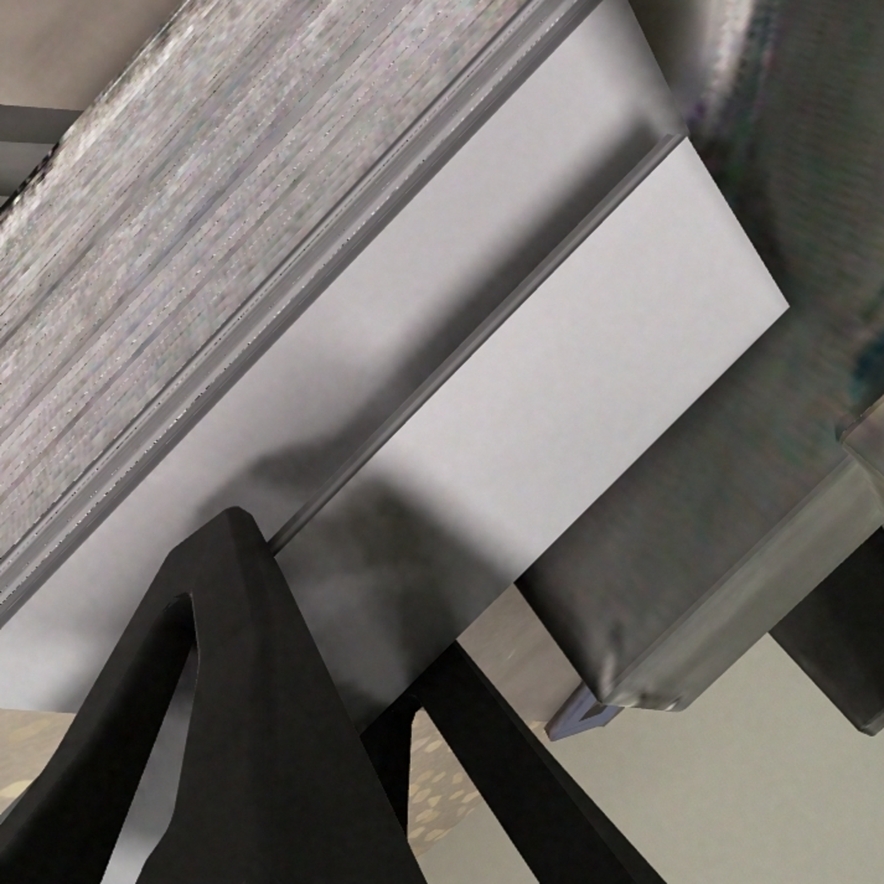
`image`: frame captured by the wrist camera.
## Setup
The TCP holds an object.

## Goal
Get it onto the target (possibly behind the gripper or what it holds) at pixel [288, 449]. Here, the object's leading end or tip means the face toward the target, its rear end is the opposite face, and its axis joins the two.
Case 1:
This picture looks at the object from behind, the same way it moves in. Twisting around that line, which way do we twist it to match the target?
Counterclockwise.
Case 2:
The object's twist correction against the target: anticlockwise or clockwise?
The twist correction is anticlockwise.
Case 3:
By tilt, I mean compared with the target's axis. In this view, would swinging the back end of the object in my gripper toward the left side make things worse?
Yes
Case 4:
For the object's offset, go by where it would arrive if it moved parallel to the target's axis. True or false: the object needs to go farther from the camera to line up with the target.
False
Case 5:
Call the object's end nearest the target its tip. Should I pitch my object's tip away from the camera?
No.
